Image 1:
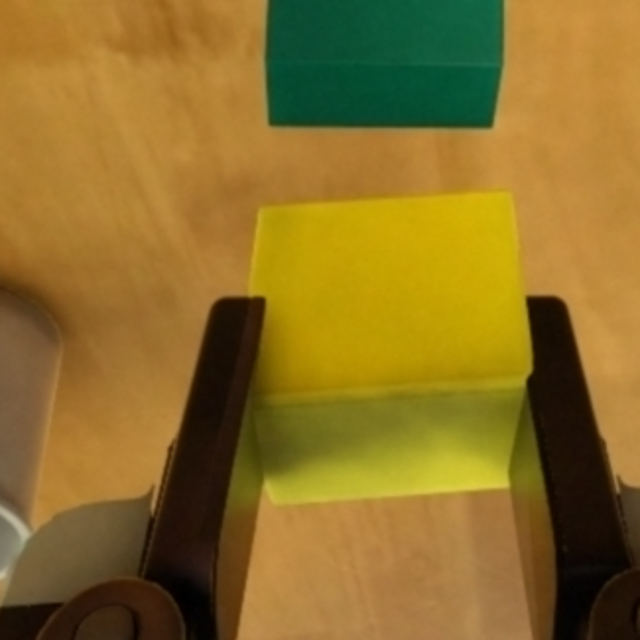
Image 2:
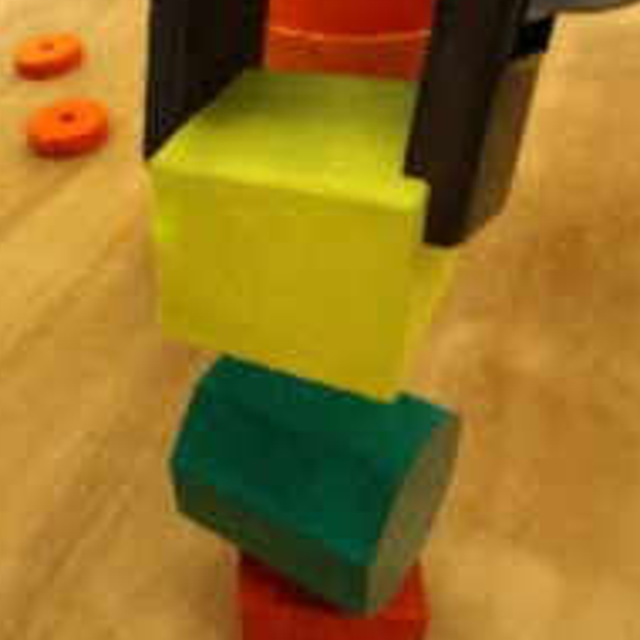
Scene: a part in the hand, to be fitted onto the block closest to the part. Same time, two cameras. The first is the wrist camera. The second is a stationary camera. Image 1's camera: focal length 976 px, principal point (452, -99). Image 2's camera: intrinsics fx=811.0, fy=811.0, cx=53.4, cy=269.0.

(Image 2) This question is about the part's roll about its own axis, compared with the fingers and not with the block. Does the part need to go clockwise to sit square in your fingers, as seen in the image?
Yes
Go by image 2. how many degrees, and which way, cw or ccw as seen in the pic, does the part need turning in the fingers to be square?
6° cw
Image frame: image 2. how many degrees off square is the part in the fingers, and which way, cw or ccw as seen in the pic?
6° ccw
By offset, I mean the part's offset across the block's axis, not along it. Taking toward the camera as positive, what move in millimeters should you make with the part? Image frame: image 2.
-5 mm
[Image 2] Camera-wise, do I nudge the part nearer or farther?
farther
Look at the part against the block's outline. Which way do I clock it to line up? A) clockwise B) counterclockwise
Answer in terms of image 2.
A
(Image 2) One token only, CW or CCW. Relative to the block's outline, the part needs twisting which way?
CW
